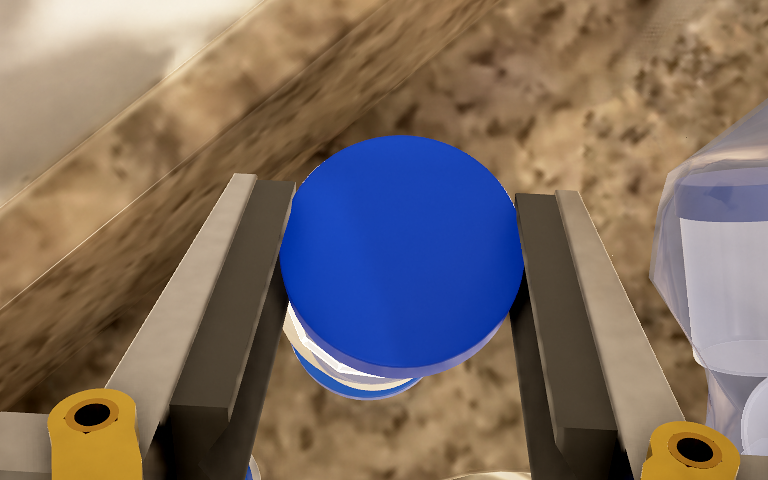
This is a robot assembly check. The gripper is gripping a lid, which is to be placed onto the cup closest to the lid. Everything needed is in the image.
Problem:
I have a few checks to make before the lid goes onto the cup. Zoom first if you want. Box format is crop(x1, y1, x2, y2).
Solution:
crop(190, 30, 640, 480)
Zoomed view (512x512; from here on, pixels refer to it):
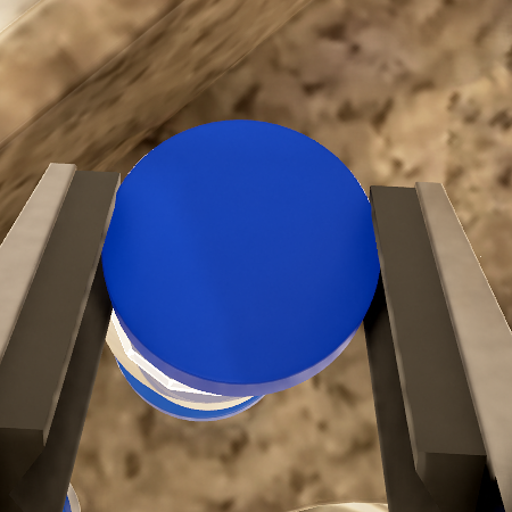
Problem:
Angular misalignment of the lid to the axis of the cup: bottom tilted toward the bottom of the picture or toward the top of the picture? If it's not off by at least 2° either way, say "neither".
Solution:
down
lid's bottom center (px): [239, 264]
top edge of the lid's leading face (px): [238, 142]
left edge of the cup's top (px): [107, 291]
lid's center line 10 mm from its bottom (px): [241, 245]
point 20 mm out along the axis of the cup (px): [208, 271]
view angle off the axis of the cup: 10°
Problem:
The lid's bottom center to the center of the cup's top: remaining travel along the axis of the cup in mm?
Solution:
Unclear when looking along the axis: about 11 to 32 mm. A look from the side would settle it.
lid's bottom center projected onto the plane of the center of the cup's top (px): [235, 291]
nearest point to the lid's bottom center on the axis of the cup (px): [208, 263]
